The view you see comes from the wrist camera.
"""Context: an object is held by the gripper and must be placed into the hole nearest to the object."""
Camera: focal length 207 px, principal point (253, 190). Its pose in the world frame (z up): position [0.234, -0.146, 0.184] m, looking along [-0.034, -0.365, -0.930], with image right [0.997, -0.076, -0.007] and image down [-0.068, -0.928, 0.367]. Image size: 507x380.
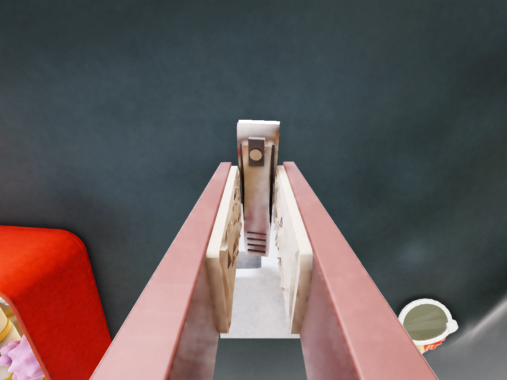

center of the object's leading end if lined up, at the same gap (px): (244, 240)
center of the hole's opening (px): (245, 259)
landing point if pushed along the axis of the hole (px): (257, 271)

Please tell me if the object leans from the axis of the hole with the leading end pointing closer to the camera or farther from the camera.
farther

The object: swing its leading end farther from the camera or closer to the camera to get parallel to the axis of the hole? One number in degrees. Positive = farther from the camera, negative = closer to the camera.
-15.0

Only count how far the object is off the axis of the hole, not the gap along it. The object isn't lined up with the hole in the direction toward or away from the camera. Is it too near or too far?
Too near

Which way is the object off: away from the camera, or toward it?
toward
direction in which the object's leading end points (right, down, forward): [0.01, 0.80, 0.60]

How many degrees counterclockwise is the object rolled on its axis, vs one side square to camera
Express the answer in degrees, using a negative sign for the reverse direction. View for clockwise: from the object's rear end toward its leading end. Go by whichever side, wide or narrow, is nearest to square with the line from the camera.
-7.9
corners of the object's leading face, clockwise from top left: (248, 244), (269, 246), (268, 258), (245, 255)
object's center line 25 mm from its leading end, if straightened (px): (257, 196)

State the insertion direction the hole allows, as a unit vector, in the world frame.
[-0.06, -1.00, 0.00]

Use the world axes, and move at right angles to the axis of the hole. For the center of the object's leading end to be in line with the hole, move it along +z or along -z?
-z

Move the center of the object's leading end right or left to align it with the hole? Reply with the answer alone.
left

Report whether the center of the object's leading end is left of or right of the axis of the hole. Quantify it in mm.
5.6 mm right

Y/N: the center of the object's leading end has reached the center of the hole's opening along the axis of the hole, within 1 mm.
no
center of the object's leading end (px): (257, 251)

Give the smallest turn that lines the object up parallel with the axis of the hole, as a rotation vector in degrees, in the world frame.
[-15, 1, 0]

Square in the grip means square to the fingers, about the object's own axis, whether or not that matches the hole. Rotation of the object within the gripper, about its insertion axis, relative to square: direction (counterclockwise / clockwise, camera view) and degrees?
clockwise, 8.6°

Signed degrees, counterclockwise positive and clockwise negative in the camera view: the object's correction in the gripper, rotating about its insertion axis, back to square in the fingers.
8.6°
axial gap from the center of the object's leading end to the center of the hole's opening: 10.9 mm
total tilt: 15.0 deg
